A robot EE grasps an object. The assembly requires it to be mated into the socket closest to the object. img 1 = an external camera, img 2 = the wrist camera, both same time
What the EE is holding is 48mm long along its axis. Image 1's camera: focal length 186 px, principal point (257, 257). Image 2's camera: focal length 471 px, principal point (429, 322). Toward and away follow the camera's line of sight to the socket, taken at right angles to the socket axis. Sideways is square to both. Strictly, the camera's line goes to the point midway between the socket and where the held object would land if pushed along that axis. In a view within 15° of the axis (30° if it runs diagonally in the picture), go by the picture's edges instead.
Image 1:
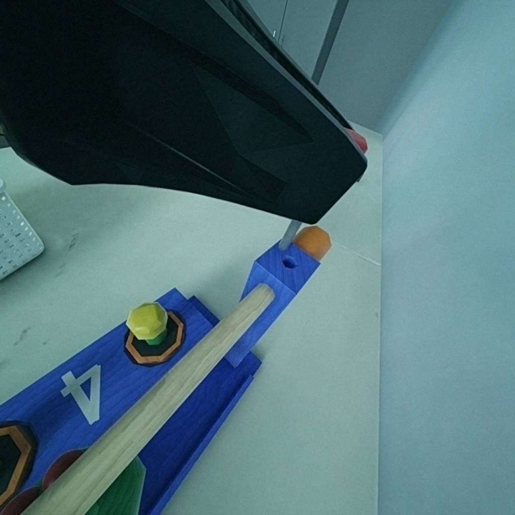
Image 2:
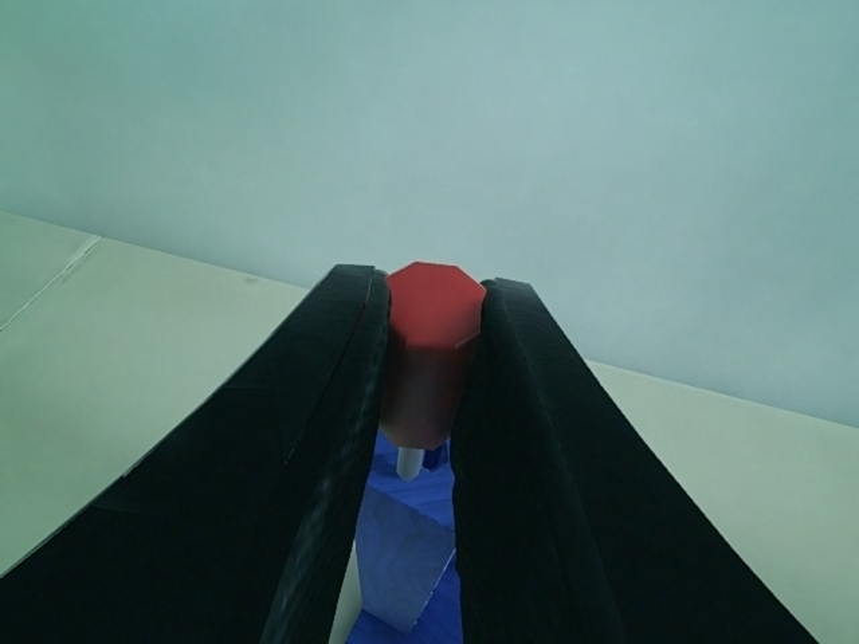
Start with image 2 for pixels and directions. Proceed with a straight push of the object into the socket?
Not yet. Move the object 3.4 mm right and 5.7 mm to the far side. Then guide it straight in.
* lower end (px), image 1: (280, 250)
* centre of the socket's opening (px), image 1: (289, 262)
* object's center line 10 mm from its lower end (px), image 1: (289, 234)
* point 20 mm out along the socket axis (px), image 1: (309, 228)
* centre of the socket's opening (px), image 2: (429, 452)
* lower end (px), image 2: (407, 475)
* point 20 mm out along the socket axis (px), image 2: (441, 401)
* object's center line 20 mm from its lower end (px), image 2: (415, 423)
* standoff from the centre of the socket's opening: 1.1 mm
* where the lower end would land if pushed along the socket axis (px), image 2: (406, 477)
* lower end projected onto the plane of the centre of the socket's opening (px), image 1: (280, 251)

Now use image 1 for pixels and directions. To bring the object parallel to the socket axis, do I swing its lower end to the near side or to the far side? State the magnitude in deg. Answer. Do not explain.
0.0°
